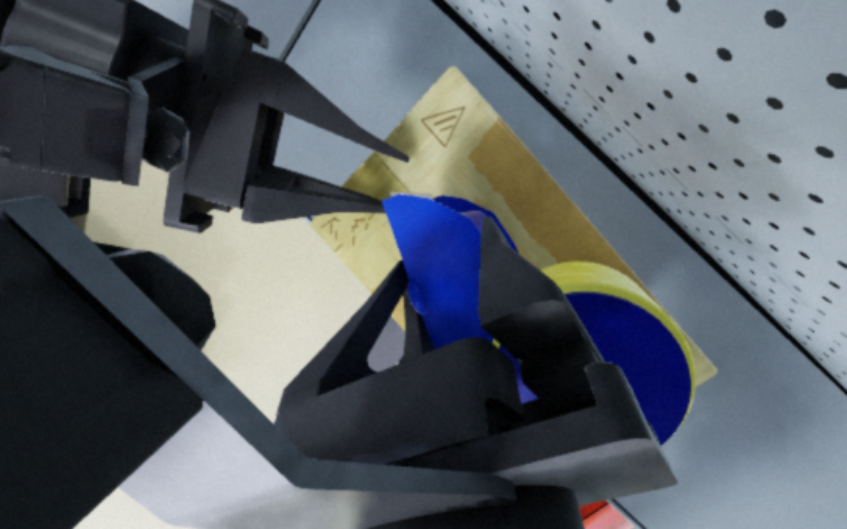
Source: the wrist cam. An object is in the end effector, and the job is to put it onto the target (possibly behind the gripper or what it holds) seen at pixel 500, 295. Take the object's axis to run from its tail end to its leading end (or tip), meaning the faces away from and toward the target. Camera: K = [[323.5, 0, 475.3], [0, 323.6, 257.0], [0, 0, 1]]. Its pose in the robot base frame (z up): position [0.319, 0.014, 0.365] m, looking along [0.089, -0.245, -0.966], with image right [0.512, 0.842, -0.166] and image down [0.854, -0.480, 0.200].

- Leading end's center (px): [499, 304]
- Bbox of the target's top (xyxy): [307, 64, 719, 480]
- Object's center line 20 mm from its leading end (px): [494, 315]
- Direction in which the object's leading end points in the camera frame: [0.22, -0.18, 0.96]
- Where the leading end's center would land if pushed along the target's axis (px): [502, 295]
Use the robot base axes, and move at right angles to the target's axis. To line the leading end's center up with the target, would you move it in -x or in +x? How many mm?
-x, 0.7 mm
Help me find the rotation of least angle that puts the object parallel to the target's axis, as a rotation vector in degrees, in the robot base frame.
[-2, 3, 0]
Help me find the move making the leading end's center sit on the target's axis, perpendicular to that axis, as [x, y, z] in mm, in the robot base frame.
[-0.7, -0.6, 0.0]
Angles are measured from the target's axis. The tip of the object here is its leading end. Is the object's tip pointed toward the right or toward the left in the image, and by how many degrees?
Toward the right, 4°
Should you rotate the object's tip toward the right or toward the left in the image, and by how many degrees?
Toward the left, 4°
